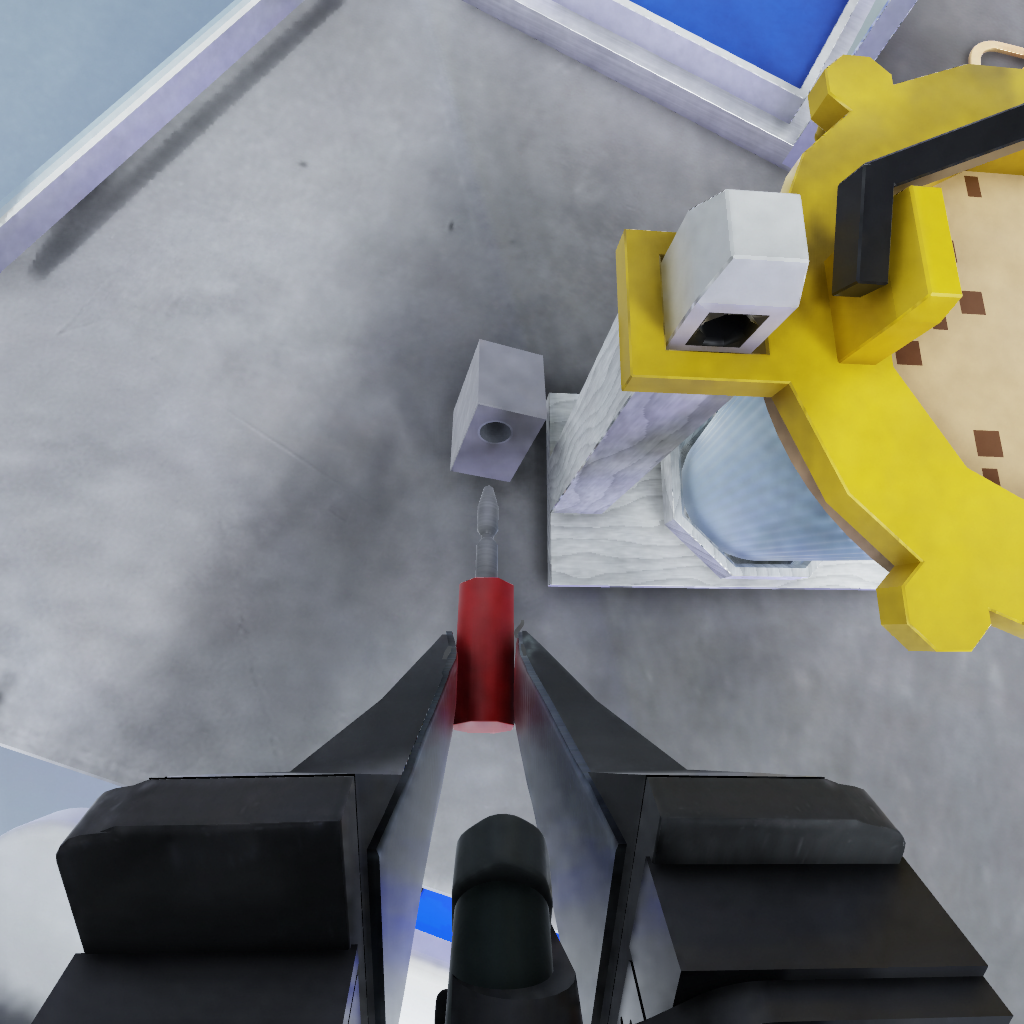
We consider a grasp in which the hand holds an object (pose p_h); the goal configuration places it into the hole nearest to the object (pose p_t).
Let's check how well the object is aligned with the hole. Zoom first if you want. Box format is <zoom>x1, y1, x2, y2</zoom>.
<zoom>370, 340, 600, 570</zoom>
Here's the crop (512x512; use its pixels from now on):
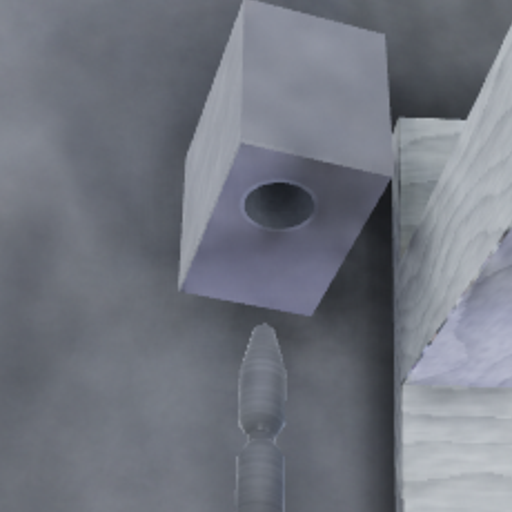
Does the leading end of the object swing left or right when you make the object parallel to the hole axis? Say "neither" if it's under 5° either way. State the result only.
neither
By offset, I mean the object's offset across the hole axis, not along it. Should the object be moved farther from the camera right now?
Yes
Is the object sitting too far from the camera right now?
No
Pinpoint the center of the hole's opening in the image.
[279, 206]
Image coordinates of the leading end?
[263, 328]
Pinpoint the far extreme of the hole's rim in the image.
[278, 228]
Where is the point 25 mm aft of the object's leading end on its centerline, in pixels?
[260, 497]
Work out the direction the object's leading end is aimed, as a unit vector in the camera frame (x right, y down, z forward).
[0.00, -0.85, 0.53]
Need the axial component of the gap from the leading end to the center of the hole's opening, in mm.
24 mm
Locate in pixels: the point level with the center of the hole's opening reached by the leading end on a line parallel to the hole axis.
[265, 192]
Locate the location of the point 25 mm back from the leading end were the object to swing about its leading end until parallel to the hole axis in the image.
[262, 497]
